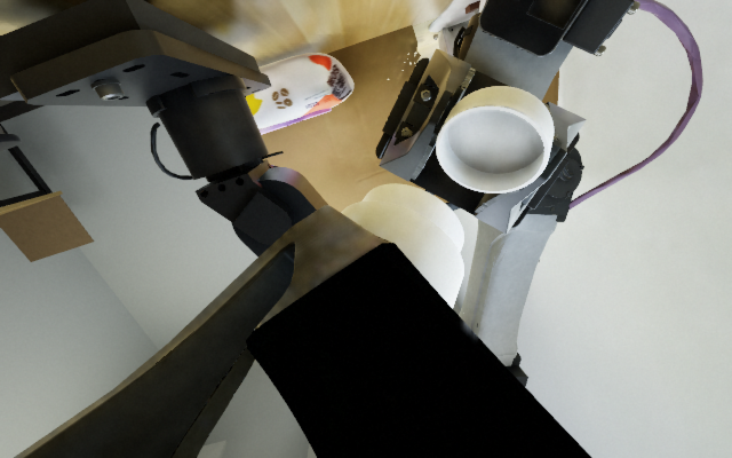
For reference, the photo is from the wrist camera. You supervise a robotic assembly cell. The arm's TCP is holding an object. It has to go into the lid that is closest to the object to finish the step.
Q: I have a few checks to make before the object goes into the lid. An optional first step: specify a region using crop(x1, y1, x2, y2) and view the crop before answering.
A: crop(350, 60, 630, 340)
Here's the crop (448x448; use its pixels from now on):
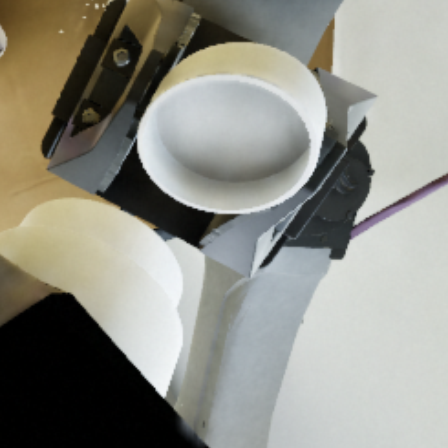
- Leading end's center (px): [95, 267]
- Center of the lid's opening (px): [219, 152]
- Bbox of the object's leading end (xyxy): [19, 198, 182, 323]
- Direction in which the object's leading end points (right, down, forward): [0.45, -0.70, 0.55]
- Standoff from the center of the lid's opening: 35.4 mm
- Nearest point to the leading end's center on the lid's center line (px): [165, 291]
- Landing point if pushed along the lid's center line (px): [159, 138]
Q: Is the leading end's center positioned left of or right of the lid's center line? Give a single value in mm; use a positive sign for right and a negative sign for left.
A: -12.0
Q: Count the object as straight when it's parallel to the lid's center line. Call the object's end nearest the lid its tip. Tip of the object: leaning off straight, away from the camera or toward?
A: Away
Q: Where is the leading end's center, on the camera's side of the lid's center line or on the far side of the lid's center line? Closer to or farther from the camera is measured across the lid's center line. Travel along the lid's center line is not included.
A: Far side
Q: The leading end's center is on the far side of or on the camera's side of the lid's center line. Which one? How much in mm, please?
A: Far side, 1.5 mm
